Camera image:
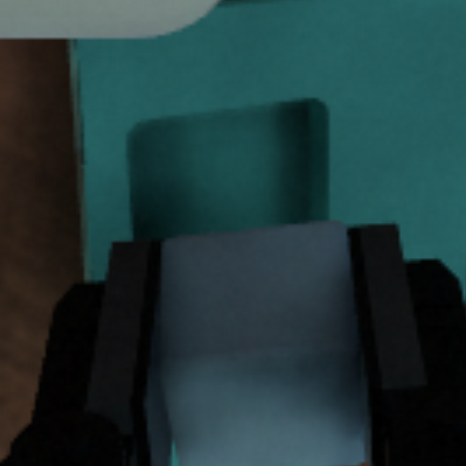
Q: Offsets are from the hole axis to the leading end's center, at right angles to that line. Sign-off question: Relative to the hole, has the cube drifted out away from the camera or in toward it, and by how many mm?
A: In toward the camera, 3 mm

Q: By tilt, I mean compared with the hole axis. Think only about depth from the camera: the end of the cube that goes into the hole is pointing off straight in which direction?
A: Toward the camera

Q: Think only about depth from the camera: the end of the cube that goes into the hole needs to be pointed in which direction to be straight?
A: Away from the camera

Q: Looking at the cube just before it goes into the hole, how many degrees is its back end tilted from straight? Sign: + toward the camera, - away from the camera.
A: -13°

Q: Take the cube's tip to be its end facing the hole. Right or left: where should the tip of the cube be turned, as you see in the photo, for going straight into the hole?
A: left

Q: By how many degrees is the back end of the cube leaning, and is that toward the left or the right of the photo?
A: 12°, toward the left.

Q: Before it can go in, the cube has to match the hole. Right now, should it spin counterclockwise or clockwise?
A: clockwise
